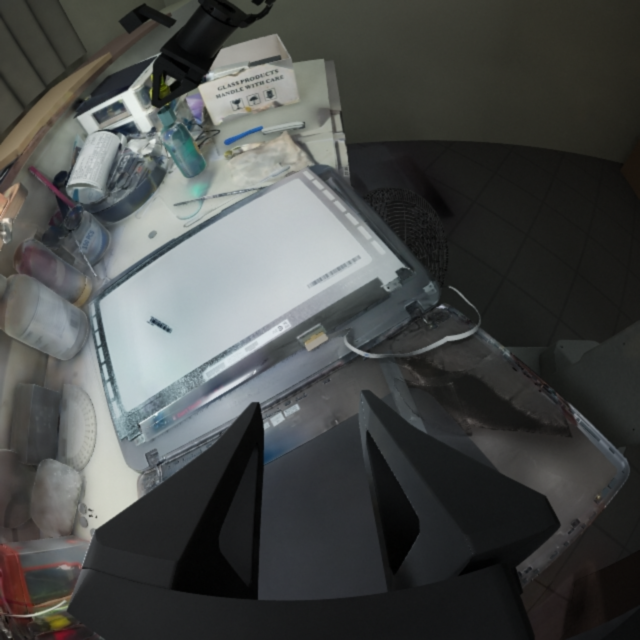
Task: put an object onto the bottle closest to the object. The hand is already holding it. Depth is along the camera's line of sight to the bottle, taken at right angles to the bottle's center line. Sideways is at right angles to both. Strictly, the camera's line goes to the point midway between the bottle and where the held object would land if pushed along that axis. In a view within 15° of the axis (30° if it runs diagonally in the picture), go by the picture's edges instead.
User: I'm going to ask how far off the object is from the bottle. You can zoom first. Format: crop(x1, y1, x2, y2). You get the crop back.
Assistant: crop(100, 70, 200, 170)
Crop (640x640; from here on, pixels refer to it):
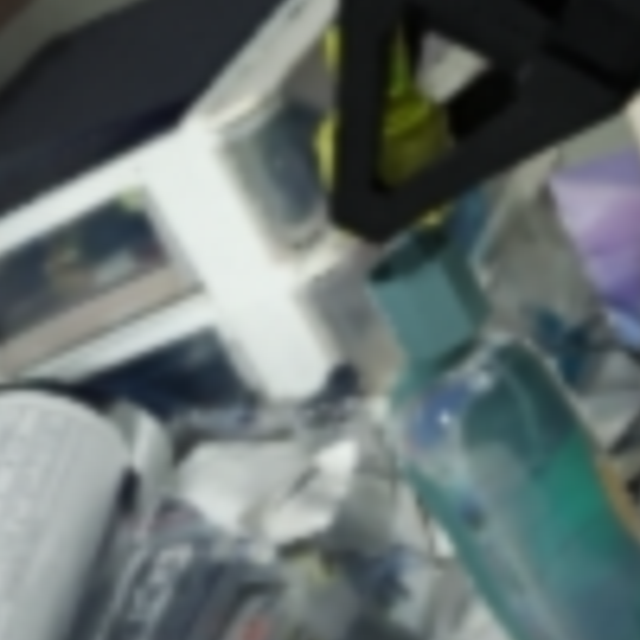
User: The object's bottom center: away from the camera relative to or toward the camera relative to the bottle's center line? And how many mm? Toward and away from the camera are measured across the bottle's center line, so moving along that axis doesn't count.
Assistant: Can't tell exactly from this view: probably between 1 mm away and 20 mm away. A closer look or another angle would help.
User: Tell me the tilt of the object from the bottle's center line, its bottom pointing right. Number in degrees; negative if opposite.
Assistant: -12.9
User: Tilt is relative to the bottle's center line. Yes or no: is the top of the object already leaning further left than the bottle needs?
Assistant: no
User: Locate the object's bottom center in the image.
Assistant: (397, 210)
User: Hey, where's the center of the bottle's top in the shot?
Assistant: (408, 257)
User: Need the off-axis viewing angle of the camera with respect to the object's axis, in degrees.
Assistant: 64.3
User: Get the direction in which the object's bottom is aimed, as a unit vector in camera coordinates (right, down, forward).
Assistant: [-0.14, 0.38, 0.91]
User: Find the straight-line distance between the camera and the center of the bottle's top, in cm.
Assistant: 50.1 cm
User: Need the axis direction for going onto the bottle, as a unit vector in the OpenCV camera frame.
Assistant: [0.12, 0.38, 0.92]
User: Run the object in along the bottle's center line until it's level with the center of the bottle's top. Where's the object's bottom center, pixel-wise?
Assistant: (415, 245)
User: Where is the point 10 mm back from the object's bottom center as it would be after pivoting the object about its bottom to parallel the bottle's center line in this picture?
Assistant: (380, 176)
